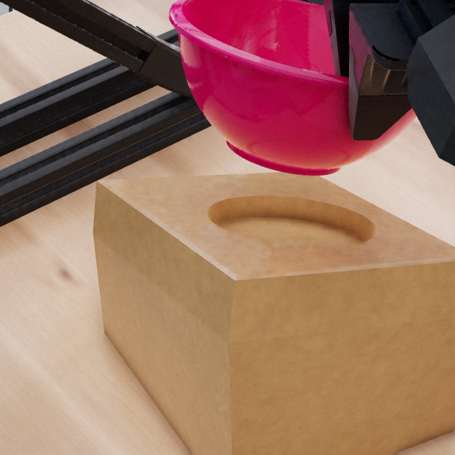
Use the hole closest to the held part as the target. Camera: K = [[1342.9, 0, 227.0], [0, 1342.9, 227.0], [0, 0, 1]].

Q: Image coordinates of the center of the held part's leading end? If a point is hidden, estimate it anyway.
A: [284, 152]
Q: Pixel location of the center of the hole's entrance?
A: [291, 220]
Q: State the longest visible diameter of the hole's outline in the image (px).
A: 170 px
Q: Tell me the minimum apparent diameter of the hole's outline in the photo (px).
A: 49 px
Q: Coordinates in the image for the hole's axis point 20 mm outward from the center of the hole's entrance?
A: [297, 174]
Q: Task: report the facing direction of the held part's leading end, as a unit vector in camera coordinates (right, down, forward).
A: [-0.20, 0.90, 0.39]
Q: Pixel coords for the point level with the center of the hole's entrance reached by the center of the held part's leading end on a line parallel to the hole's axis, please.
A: [277, 213]
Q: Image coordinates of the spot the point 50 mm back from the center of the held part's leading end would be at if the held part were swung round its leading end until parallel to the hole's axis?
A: [297, 34]
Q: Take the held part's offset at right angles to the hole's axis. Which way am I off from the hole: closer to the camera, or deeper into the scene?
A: Deeper into the scene.
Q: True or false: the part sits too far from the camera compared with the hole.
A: True
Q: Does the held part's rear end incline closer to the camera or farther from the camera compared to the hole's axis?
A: Closer
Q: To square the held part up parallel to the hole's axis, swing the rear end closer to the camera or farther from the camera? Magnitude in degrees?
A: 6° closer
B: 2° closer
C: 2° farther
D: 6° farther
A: D
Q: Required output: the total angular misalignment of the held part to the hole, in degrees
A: 9°
